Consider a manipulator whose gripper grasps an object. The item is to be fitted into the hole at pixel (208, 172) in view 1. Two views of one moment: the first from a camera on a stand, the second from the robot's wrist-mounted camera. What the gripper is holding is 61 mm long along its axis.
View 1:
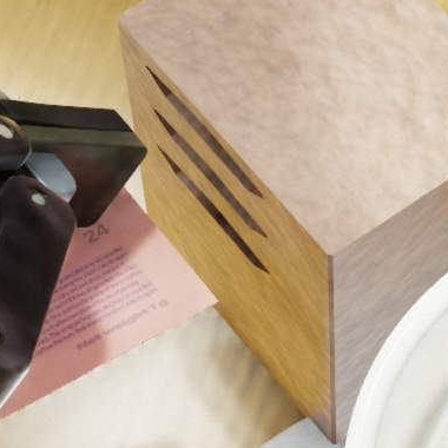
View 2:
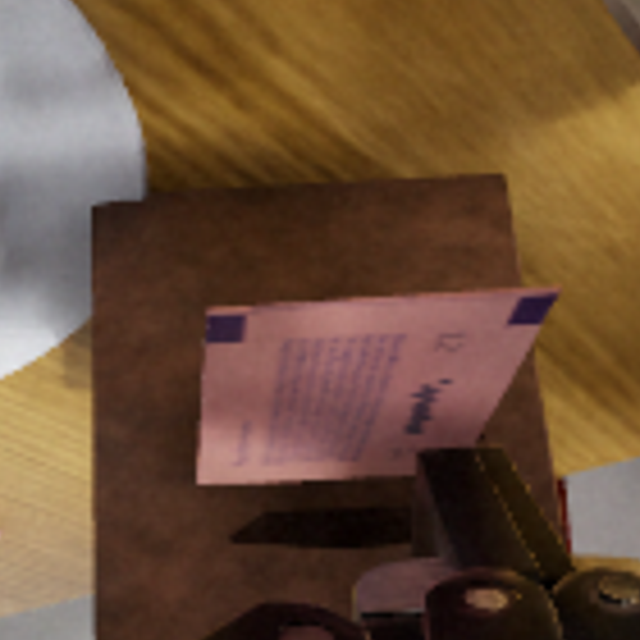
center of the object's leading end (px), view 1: (166, 237)
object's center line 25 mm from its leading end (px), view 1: (57, 297)
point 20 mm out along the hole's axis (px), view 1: (124, 226)
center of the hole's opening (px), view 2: (362, 528)
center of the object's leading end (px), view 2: (327, 478)
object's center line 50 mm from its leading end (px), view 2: (373, 342)
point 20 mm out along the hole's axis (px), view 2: (376, 478)
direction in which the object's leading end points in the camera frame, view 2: [0.03, 0.32, 0.95]
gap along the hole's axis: 14 mm
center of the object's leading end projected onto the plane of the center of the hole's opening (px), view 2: (321, 514)
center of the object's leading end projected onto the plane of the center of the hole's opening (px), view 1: (226, 198)
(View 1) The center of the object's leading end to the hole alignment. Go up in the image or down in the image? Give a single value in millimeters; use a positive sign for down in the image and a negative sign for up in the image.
-6
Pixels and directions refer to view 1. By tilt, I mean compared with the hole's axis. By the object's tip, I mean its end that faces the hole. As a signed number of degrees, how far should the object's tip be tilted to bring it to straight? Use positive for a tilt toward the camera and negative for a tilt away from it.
+5°
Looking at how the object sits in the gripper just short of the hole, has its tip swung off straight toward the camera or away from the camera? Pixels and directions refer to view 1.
Its tip has swung 5° away from the camera.
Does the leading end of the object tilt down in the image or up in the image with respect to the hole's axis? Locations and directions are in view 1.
down
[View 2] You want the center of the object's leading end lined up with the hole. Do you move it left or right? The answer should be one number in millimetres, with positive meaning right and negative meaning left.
6
